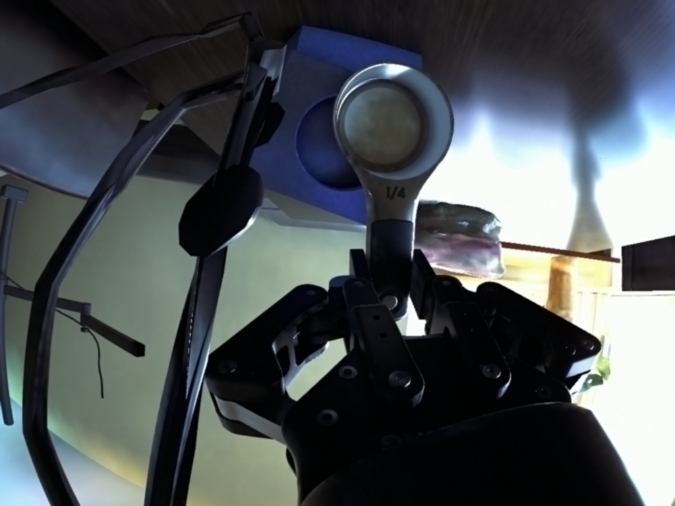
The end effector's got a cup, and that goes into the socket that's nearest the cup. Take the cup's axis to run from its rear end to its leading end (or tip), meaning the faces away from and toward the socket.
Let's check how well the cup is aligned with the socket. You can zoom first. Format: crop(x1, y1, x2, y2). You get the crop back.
crop(250, 0, 540, 290)
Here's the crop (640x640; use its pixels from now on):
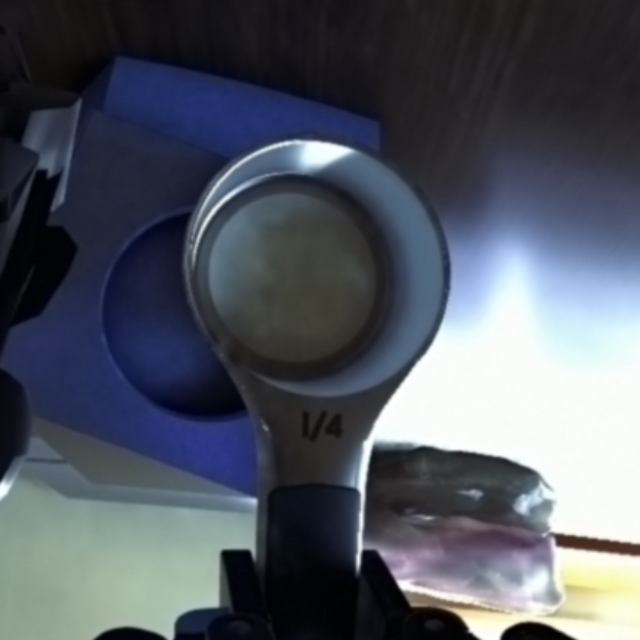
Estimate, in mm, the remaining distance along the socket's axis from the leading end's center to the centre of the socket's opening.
Can't tell exactly when looking along the axis: about 0 to 9 mm. A look from the side would help.
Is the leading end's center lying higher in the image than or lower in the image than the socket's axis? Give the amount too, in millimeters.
higher, 9 mm
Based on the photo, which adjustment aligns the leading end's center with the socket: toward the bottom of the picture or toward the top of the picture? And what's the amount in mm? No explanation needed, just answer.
down, 9 mm
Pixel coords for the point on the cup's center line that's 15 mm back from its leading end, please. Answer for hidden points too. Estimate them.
(312, 270)
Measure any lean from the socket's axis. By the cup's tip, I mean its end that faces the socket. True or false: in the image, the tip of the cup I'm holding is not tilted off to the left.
False
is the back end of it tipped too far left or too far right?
right
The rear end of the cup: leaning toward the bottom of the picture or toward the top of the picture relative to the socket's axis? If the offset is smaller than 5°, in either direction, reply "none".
none
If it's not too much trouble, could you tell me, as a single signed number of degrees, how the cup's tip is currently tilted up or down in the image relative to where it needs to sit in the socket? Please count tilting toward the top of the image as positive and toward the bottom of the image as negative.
-2.1°
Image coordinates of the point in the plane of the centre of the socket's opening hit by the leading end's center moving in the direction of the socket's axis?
(289, 278)
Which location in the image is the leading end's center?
(294, 277)
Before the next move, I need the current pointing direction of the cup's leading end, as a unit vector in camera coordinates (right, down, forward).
[-0.13, -0.29, 0.95]
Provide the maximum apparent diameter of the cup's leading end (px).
214 px
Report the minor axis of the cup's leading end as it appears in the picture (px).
204 px
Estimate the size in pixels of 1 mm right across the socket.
4.0
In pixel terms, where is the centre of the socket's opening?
(211, 313)
